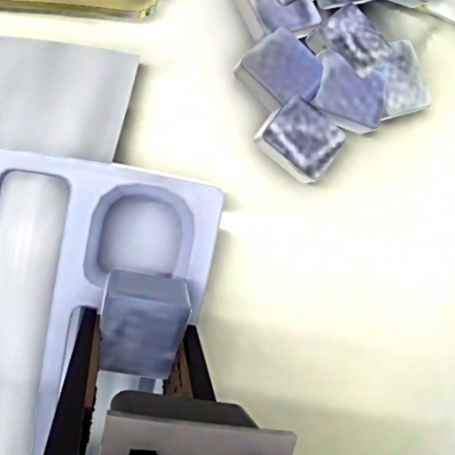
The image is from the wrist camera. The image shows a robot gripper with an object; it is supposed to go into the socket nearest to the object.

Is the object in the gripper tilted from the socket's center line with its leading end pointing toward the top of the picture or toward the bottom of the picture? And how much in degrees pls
20.5 degrees up

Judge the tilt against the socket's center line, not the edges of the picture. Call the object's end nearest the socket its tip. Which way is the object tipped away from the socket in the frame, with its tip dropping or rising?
rising

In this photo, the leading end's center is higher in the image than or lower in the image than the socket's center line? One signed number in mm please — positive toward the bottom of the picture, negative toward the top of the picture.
23

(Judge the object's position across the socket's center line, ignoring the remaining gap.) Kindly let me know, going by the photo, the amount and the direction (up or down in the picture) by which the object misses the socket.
Down, 23 mm

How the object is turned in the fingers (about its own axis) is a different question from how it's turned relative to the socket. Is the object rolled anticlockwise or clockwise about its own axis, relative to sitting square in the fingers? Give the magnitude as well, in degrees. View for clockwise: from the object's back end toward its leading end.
0.4 degrees clockwise
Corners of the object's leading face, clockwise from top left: [109, 265], [188, 279], [167, 351], [95, 340]
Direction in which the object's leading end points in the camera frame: [0.01, -0.53, 0.85]
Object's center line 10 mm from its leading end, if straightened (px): [140, 318]
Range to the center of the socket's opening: 17.1 cm

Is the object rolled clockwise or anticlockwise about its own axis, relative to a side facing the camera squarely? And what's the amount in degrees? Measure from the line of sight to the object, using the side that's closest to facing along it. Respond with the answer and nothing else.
12.1 degrees clockwise
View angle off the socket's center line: 4.9 degrees
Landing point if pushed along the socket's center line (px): [139, 306]
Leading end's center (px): [139, 311]
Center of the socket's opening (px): [139, 245]
